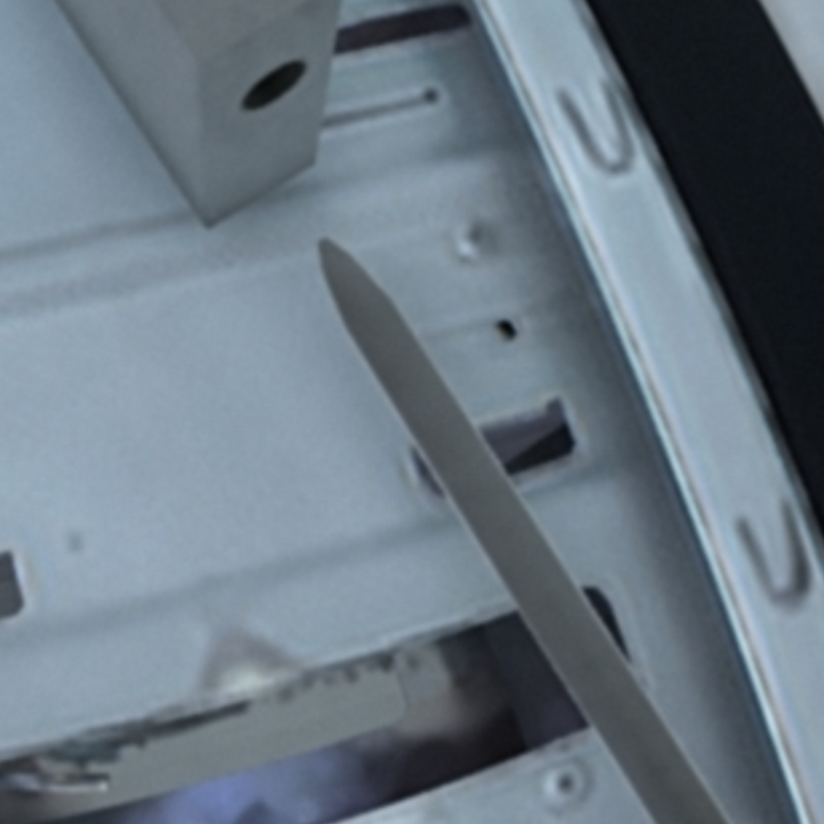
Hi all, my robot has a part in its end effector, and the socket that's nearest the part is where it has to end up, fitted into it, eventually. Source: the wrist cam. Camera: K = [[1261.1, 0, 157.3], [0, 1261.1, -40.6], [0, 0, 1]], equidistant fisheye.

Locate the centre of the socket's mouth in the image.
(274, 86)
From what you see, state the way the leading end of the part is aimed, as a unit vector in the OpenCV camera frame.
[-0.43, -0.67, 0.61]
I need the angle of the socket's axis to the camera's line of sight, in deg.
71°
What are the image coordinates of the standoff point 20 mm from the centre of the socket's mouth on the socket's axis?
(394, 251)
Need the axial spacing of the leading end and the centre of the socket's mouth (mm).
14.4 mm
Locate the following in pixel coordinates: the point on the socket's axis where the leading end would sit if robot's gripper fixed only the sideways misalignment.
(359, 203)
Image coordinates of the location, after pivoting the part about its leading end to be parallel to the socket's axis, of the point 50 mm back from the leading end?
(625, 666)
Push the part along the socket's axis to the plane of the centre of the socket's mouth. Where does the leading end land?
(240, 126)
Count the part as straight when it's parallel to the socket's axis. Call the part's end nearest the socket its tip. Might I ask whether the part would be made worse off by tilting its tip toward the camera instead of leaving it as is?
No
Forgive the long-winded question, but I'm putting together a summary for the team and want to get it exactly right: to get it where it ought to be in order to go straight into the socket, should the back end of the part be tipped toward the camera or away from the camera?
Away
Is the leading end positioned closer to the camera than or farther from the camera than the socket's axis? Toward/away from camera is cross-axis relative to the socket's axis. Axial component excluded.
Farther
